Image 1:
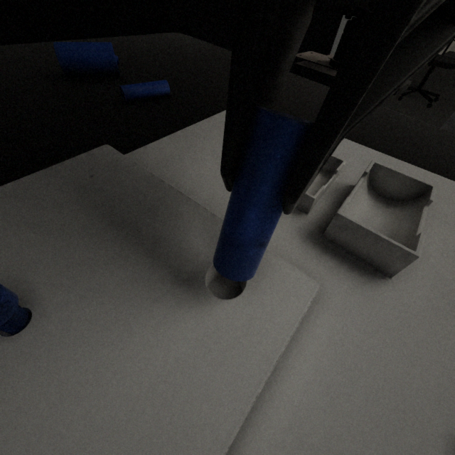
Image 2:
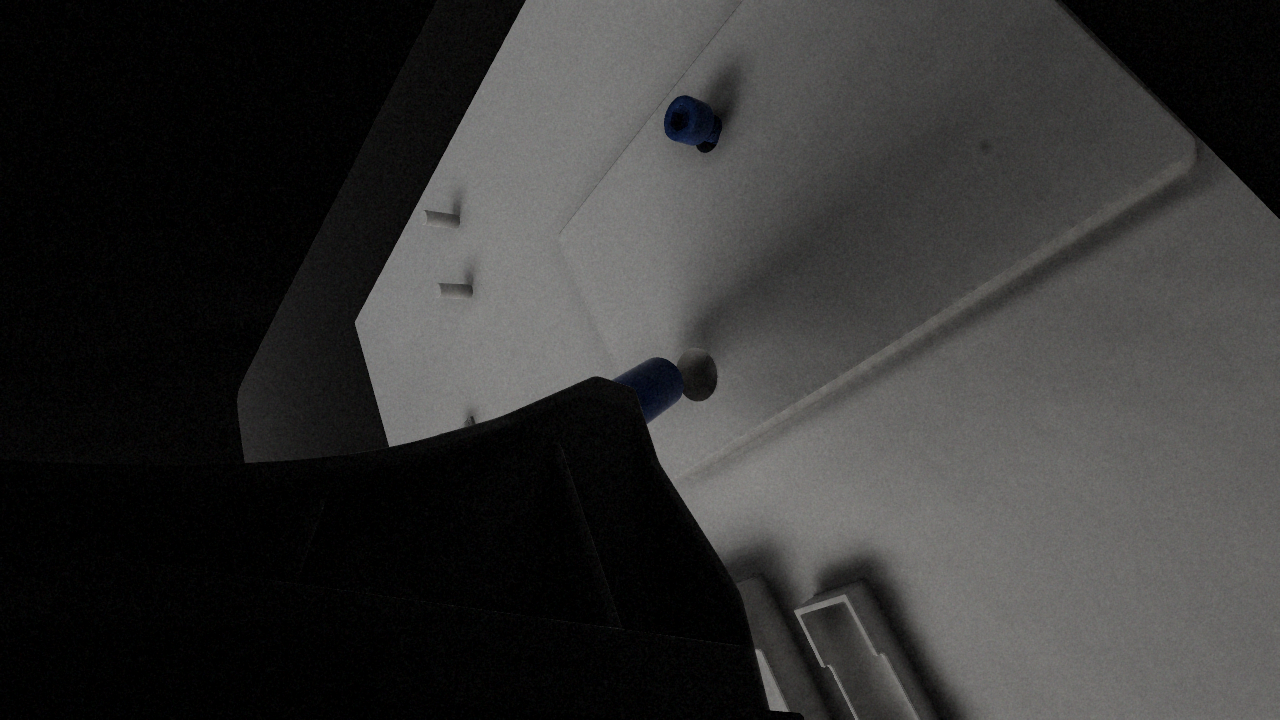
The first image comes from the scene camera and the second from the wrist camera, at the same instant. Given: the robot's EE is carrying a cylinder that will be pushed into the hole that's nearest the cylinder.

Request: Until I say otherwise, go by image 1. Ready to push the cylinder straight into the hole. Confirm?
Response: No. Swing the cylinder's rear end 6.4° left and 17.4° closer to the camera, pivoting on its leading end. Shift the cylinder 2.1 mm left and 1.3 mm farther from the camera. Then slide it straight in.
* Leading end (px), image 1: (234, 265)
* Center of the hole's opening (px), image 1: (226, 279)
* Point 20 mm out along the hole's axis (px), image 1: (230, 251)
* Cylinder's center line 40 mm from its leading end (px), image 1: (273, 152)
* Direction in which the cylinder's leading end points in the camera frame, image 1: [-0.23, 0.81, 0.54]
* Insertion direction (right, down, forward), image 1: [-0.08, 0.64, 0.77]
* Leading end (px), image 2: (661, 381)
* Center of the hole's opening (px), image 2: (695, 374)
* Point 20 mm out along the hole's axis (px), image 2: (652, 379)
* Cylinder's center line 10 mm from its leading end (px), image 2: (644, 392)
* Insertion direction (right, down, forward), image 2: [0.70, -0.04, 0.71]
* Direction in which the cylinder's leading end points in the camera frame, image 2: [0.51, -0.28, 0.81]
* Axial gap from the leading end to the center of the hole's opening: 14.0 mm
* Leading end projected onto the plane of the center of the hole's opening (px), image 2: (690, 378)
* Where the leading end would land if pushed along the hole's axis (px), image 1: (230, 282)

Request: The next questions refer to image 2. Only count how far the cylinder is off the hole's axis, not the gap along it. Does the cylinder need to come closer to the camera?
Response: Yes.

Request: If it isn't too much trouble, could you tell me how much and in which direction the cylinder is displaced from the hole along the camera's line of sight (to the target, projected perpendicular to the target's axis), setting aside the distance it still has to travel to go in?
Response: 2.2 mm away from the camera
